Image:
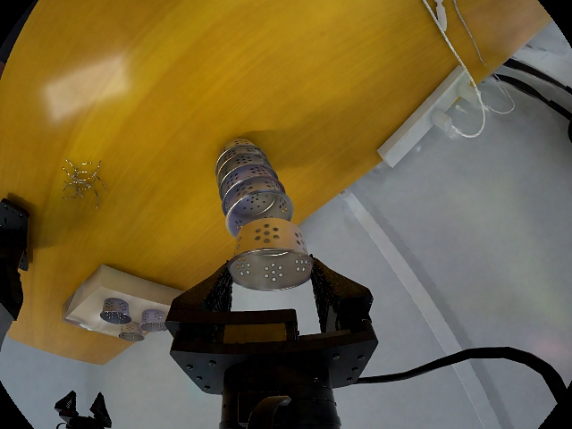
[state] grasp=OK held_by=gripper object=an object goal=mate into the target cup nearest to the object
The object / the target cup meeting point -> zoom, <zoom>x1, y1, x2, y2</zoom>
<zoom>170, 120, 350, 300</zoom>
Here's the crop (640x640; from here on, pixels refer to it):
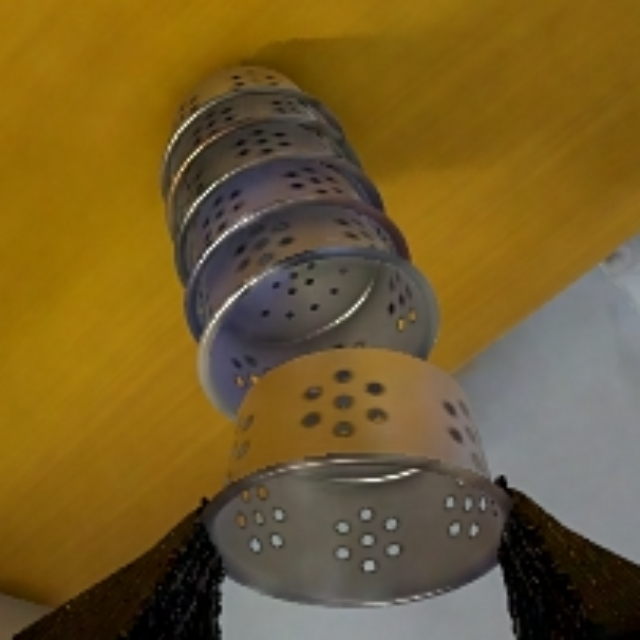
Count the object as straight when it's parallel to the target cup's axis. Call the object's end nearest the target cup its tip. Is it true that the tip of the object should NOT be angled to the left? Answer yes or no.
no
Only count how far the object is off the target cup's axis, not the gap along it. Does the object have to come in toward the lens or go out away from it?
out
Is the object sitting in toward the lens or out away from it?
in
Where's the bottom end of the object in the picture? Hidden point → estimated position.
x=355, y=420
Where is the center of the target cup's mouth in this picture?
x=323, y=350
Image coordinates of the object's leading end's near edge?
x=326, y=345
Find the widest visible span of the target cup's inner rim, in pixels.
229 px
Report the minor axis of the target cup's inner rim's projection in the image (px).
157 px
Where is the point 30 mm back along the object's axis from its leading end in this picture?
x=358, y=523
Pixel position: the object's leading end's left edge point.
x=245, y=436
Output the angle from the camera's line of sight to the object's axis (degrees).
54 degrees
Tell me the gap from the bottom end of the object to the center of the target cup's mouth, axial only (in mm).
36 mm
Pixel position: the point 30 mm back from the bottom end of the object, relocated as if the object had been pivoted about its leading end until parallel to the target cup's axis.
x=393, y=515
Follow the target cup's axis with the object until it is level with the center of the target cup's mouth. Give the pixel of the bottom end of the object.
x=318, y=325
